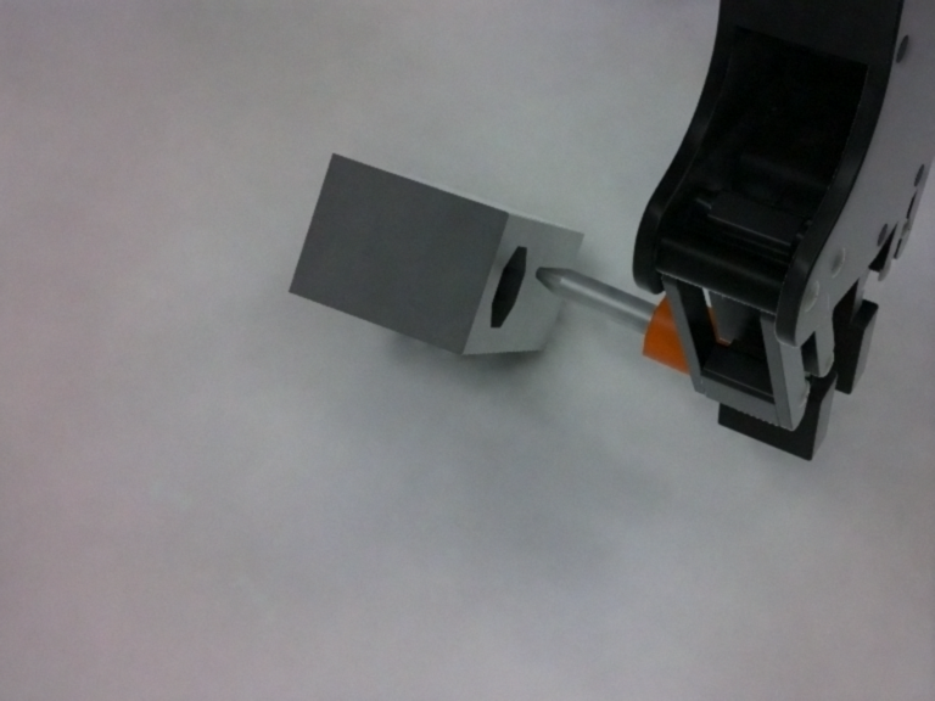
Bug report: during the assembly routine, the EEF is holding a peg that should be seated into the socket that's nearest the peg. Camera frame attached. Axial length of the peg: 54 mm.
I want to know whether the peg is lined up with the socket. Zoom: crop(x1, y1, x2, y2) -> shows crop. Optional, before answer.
crop(440, 110, 730, 400)
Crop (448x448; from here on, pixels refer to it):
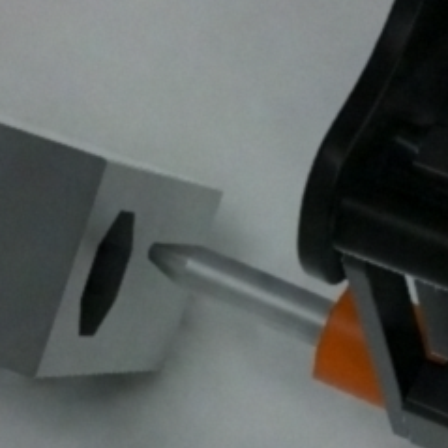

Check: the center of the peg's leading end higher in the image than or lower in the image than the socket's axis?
higher

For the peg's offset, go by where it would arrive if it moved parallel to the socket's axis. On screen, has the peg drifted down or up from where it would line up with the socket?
Up

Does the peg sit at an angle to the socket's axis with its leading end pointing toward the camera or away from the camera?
away

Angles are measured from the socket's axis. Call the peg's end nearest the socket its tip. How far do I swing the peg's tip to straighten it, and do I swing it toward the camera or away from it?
4°, toward the camera

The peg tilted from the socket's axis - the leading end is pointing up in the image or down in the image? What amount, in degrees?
4° up

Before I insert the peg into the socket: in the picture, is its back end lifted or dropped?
Dropped

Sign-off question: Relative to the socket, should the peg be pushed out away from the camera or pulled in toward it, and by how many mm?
In toward the camera, 8.1 mm

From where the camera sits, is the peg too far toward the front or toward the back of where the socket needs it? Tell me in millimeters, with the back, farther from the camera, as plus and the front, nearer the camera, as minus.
+8.1 mm

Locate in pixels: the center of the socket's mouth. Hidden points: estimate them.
(107, 274)

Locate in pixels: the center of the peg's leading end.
(150, 249)

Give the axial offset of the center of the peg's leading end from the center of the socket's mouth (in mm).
2.2

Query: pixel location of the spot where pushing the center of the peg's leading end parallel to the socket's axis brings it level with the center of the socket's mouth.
(134, 244)

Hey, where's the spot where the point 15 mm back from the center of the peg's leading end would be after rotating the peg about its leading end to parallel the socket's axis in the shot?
(260, 288)
